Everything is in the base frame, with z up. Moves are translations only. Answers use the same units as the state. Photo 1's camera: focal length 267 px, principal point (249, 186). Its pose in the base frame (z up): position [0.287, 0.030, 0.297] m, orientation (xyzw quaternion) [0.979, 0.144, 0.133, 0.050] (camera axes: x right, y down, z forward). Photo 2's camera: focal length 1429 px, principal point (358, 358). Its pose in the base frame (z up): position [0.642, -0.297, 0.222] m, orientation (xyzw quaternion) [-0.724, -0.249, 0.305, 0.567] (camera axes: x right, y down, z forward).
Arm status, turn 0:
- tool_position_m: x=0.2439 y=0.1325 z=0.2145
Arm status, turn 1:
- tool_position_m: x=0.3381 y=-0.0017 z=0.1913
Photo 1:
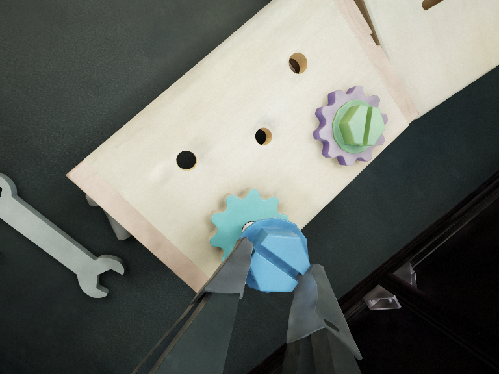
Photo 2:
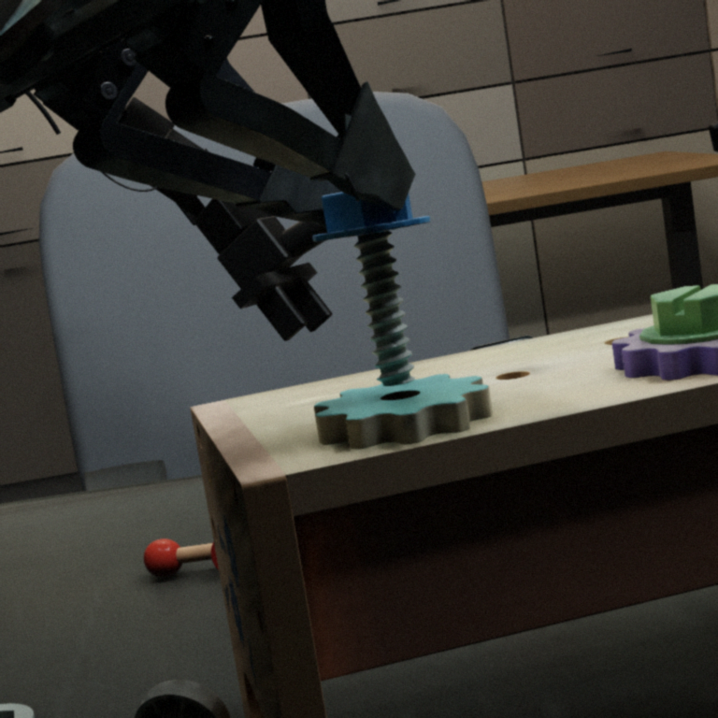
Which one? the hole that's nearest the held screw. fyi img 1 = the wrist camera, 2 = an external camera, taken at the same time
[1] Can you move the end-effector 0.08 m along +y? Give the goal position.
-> x=0.3381 y=0.0783 z=0.1913
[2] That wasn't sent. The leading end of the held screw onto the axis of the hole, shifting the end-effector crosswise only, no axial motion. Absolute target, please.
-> x=0.3394 y=-0.0028 z=0.1913
